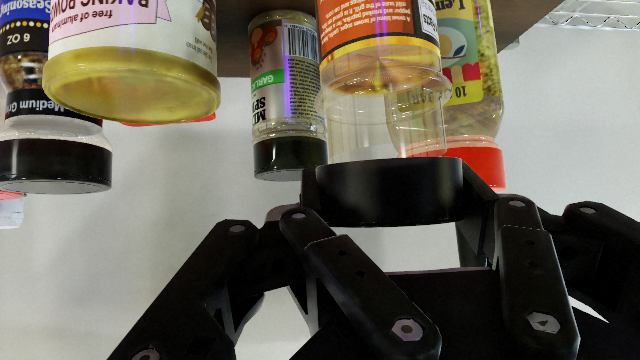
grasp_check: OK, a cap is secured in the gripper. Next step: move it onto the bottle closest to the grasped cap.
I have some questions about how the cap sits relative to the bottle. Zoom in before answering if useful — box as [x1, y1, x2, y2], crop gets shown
[230, 0, 500, 270]
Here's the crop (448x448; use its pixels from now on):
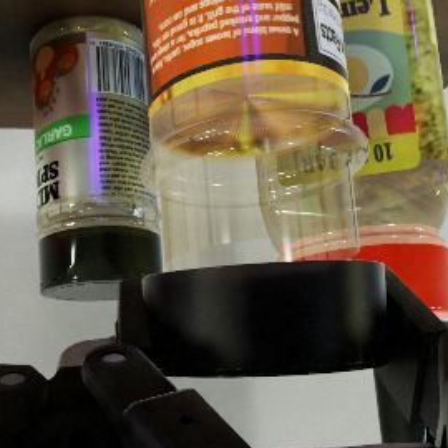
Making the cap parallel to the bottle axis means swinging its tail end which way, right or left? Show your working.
Leading end at (259, 272)
20 mm back along its center line: (264, 357)
If it were straight, that would be at (267, 357)
The difference has a component of 2.8 px left
At about 4.36 px/mm, that's 2.8 / 4.36 = 0.6 mm
Its tail end leans asin(0.6 / 20) = 2° that way, so its leading end points right
Final answer: Right
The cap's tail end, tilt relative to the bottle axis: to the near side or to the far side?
Far side
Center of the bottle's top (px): (253, 179)
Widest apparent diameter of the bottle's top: 218 px
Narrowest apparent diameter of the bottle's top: 69 px
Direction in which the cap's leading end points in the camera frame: [-0.05, -1.00, 0.04]
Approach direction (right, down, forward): [-0.06, -0.99, 0.16]
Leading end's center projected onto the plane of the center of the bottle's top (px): (250, 175)
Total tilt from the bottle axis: 7°
